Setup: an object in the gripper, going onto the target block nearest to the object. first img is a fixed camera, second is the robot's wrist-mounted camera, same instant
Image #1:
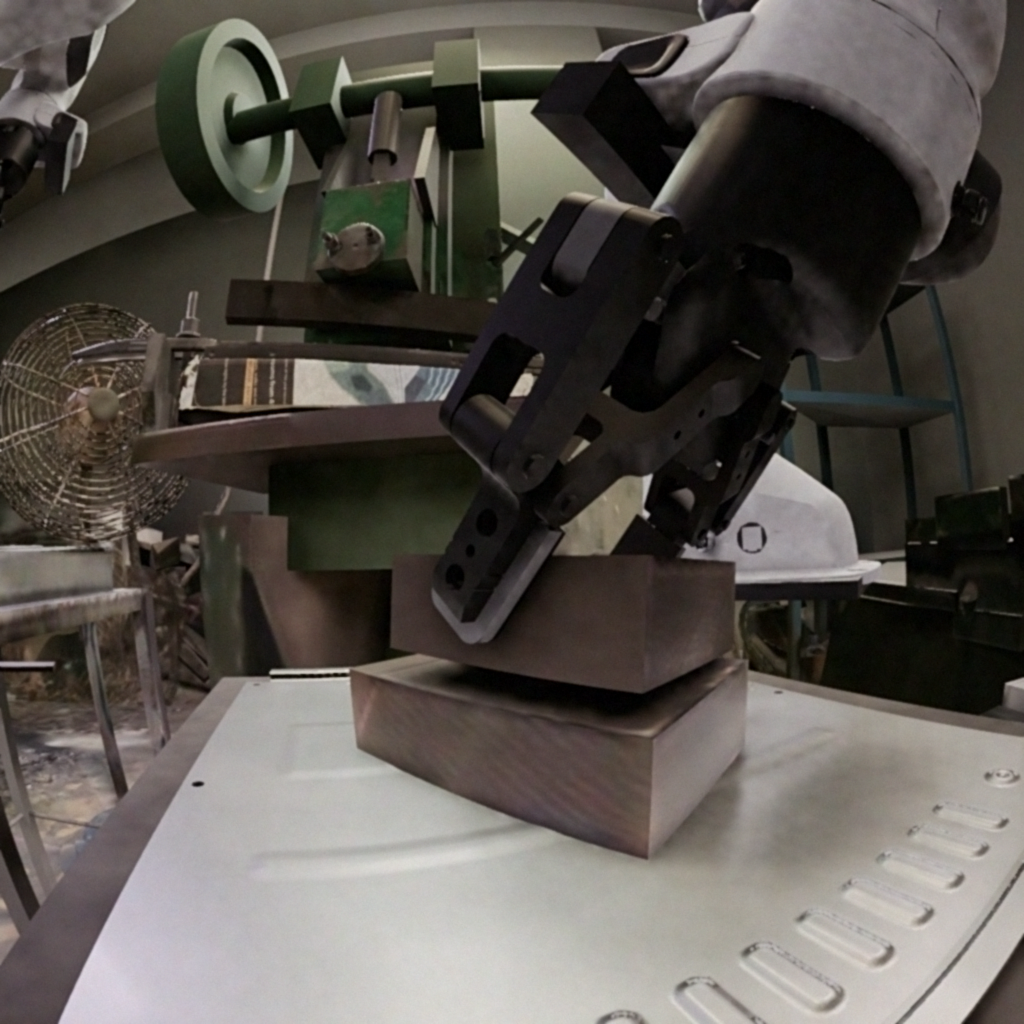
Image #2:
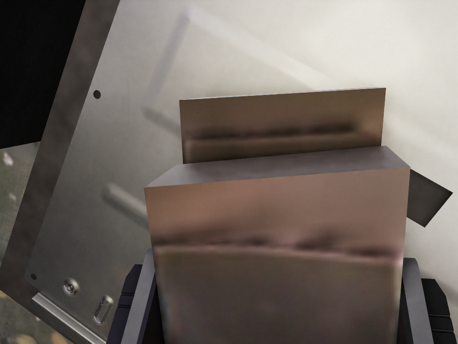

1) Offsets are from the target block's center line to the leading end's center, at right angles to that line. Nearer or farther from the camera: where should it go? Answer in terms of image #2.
nearer
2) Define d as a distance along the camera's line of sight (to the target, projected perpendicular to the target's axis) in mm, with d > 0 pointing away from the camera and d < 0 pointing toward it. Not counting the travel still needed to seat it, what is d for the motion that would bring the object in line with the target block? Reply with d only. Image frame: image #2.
-5.9
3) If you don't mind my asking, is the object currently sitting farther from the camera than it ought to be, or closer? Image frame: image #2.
farther
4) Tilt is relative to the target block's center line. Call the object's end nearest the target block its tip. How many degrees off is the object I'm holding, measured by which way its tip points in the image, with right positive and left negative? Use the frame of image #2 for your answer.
-5°
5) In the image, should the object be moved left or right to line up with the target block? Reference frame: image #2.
Left
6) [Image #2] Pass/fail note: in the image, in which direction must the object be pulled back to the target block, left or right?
Left
